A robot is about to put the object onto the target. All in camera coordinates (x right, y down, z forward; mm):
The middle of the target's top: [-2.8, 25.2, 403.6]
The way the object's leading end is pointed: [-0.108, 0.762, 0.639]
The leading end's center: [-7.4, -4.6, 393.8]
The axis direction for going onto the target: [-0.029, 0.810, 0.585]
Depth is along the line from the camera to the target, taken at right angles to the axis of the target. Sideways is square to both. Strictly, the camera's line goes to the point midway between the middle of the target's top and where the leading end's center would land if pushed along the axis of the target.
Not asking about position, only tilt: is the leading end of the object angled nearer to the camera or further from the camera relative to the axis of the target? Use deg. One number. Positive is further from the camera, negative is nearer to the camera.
+4

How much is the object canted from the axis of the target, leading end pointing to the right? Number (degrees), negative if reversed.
-5

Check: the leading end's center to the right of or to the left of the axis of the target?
Left

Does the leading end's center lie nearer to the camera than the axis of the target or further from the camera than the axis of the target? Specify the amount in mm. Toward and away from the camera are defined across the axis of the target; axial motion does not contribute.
Further, 9.4 mm
